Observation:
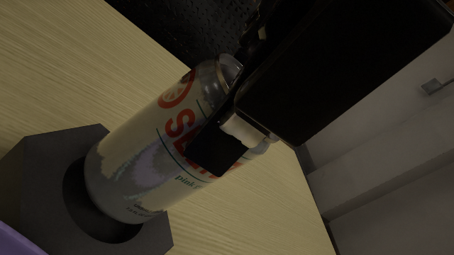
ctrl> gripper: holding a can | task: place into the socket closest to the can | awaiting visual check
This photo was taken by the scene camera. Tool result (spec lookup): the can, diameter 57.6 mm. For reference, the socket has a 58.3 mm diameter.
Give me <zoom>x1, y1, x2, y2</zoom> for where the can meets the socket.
<zoom>20, 25, 250, 255</zoom>
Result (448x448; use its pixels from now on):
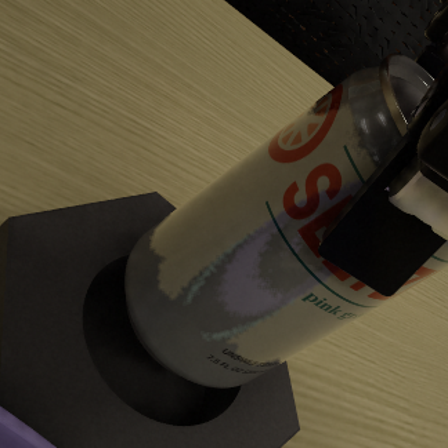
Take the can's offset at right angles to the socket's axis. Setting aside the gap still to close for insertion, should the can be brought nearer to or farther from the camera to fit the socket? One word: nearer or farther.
nearer
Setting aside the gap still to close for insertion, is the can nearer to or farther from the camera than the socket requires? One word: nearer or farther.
farther
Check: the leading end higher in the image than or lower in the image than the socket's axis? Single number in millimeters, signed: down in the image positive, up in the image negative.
-2.3
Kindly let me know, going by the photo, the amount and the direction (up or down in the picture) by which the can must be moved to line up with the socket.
Down, 2.3 mm
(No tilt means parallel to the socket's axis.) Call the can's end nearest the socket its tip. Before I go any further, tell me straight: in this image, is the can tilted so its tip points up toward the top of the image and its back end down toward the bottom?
Yes
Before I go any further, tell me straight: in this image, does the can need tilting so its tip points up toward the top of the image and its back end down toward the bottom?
No
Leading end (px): x=188, y=313
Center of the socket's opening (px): x=172, y=334
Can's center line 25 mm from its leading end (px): x=241, y=278
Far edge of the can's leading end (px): x=227, y=286
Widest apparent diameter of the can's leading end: 146 px
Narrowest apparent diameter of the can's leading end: 106 px
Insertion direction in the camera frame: [-0.76, 0.53, 0.37]
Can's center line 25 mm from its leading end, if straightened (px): x=240, y=276
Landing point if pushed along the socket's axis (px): x=184, y=316
